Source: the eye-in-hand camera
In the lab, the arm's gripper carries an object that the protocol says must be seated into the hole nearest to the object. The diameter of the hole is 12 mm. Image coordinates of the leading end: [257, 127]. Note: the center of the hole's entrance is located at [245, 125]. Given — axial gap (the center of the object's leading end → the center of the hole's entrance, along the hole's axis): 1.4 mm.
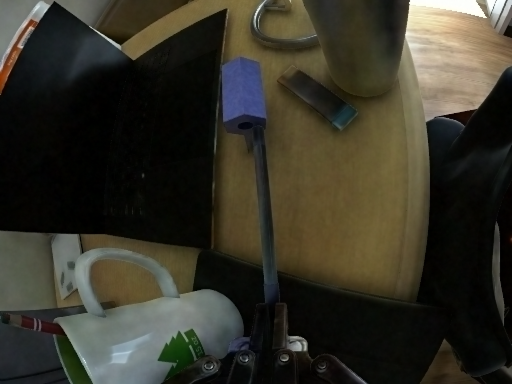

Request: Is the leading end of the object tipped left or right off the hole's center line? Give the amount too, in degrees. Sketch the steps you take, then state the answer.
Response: Leading end at [257, 127]
50 mm back along its center line: [263, 194]
If it were straight, that would be at [264, 194]
The difference has a component of 0.4 px left
At about 1.47 px/mm, that's 0.4 / 1.47 = 0.3 mm
Its tail end leans asin(0.3 / 50) = 0° that way
So: 0 deg
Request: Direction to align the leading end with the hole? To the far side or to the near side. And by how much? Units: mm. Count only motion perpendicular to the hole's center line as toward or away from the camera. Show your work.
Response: Leading end at [257, 127], hole at [245, 125]
Gap along the axis ≈ 1.4 mm
Pushed straight in, it lands at [257, 126]
Its miss has a component of 1.4 px to the far side
Scale that way ≈ 0.61 px/mm
Offset = 1.4 / 0.61 = 2.3 mm
So: near side, 2.3 mm
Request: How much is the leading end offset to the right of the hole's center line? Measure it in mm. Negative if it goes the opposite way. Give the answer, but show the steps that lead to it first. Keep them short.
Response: Leading end at [257, 127], hole at [245, 125]
Gap along the axis ≈ 1.4 mm
Pushed straight in, it lands at [257, 126]
Its miss has a component of 11.9 px right
Scale that way ≈ 1.35 px/mm
Offset = 11.9 / 1.35 = 8.8 mm
So: 8.8
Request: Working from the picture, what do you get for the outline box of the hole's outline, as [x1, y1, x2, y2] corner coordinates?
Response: [237, 122, 253, 129]
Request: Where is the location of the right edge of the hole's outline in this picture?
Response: [253, 125]
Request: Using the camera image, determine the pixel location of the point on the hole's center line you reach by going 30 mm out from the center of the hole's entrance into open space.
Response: [248, 164]
